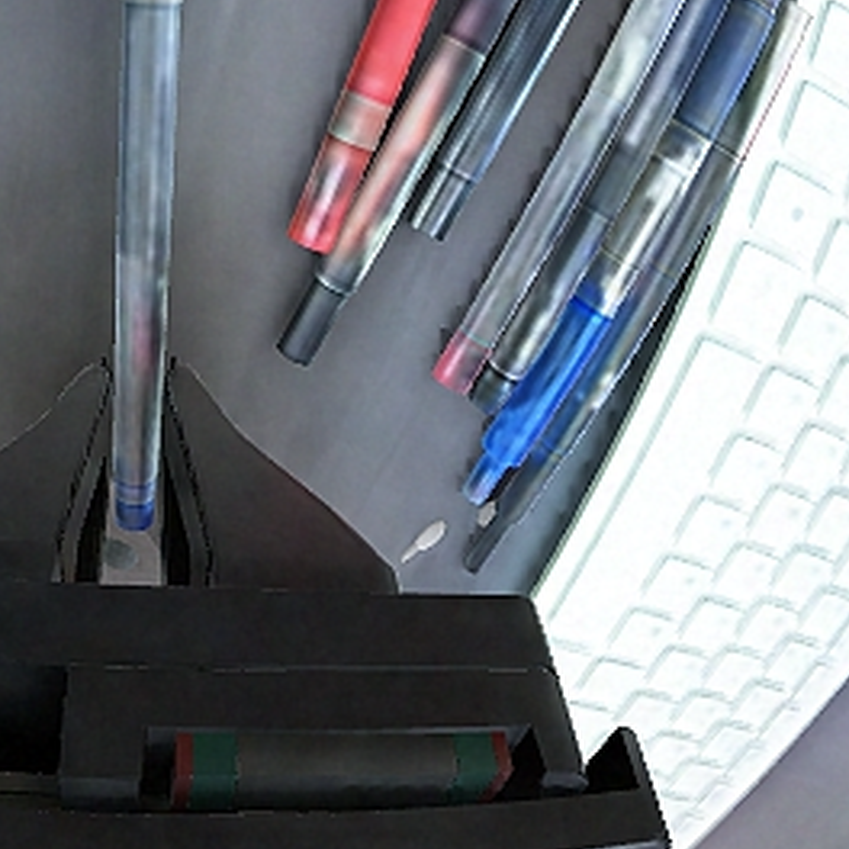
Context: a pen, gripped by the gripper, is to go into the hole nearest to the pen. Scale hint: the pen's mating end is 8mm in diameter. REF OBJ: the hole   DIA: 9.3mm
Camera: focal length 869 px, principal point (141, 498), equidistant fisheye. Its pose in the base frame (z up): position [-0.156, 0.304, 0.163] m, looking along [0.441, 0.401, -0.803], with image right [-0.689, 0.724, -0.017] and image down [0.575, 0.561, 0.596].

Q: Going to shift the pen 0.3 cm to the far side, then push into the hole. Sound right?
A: No. Tilt the pen's tail end 18 degrees right and 5 degrees to the far side, pivoting on its leading end. Then make that move, and slide it straight in.
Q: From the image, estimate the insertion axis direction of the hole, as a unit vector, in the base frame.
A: [0.92, 0.40, 0.00]
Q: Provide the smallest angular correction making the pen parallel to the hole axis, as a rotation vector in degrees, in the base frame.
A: [0, -1, -18]
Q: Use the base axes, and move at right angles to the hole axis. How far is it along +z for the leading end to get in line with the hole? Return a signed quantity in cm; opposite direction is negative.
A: -0.3
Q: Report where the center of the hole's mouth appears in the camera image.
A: (116, 553)
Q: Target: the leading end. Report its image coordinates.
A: (134, 520)
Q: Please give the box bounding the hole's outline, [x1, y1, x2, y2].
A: [95, 538, 137, 569]
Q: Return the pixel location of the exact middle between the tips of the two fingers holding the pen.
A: (137, 393)
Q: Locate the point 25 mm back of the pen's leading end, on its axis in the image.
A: (137, 412)
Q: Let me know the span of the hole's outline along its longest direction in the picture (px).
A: 45
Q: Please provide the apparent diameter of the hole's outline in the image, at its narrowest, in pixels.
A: 28
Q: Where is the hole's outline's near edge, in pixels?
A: (110, 566)
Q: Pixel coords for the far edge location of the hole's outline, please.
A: (122, 541)
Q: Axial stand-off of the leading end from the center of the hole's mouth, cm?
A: 1.1 cm
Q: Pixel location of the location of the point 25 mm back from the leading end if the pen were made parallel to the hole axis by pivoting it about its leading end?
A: (181, 418)
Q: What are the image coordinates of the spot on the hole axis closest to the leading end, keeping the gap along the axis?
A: (135, 512)
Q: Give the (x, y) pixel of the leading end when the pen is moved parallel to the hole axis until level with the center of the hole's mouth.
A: (115, 562)
